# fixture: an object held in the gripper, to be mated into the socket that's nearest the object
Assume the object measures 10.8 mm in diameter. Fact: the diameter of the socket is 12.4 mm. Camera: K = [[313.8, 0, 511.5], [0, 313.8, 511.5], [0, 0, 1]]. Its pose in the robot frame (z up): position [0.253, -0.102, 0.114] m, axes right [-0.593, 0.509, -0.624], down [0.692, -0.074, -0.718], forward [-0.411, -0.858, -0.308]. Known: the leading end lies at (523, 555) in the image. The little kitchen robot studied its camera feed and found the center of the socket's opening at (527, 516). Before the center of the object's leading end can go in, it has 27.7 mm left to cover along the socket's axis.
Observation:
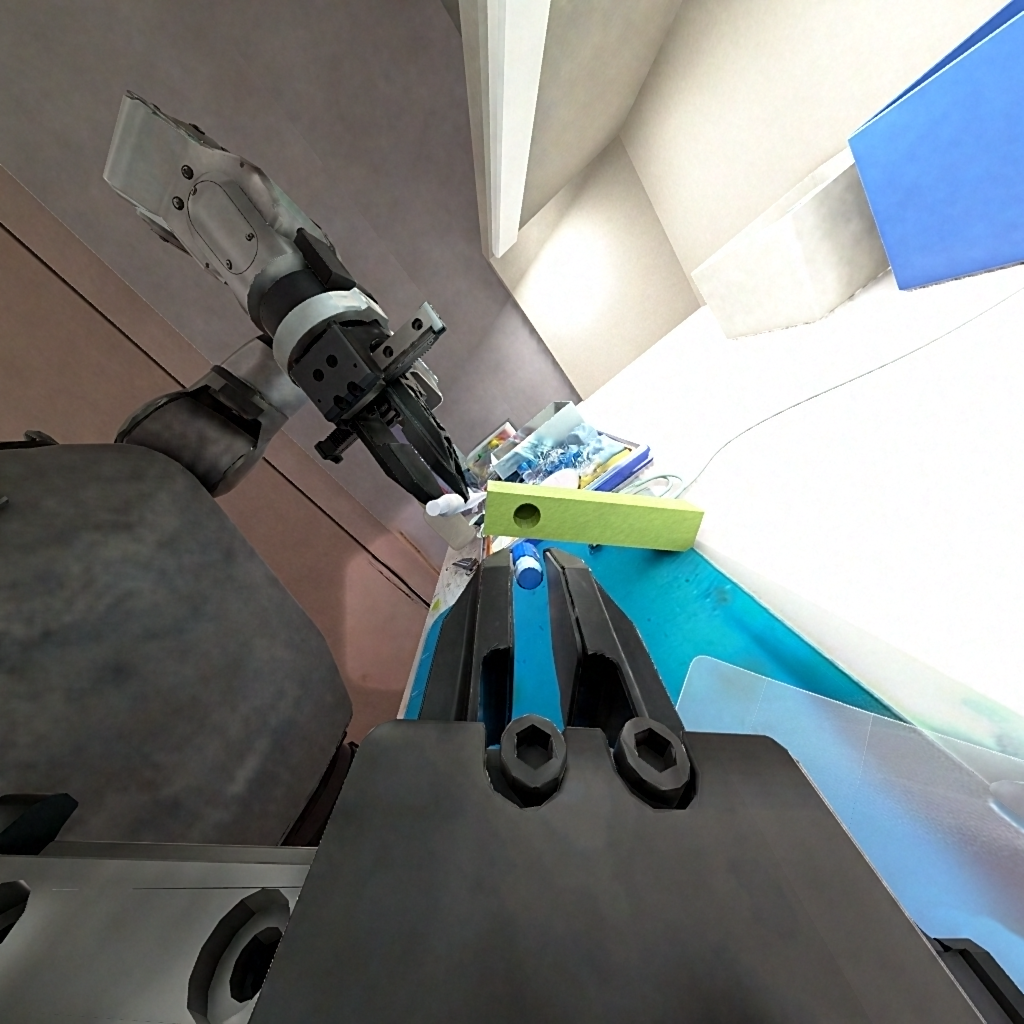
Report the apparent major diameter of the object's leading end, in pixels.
29
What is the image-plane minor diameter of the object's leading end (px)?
27
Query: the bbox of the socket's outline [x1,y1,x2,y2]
[513, 503, 540, 529]
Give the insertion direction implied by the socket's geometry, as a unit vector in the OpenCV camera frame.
[-0.06, -0.35, 0.93]
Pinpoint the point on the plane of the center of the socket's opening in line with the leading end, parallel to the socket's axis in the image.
(517, 526)
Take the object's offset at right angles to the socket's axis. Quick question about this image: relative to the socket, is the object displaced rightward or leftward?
It's displaced leftward.
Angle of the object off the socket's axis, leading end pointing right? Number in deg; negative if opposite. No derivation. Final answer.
-2
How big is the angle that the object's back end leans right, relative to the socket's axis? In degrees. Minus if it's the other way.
2
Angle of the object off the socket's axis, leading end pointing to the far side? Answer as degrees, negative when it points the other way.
7
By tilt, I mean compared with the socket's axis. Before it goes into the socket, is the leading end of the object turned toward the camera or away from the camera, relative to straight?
away
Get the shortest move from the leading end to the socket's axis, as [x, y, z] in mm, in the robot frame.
[-5.0, 3.7, 1.2]
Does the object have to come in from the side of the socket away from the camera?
Yes
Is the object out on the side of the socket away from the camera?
Yes
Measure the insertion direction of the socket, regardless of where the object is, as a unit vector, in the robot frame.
[-0.59, -0.81, 0.00]
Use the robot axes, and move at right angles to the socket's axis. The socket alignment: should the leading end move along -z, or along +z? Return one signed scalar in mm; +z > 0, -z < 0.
1.2
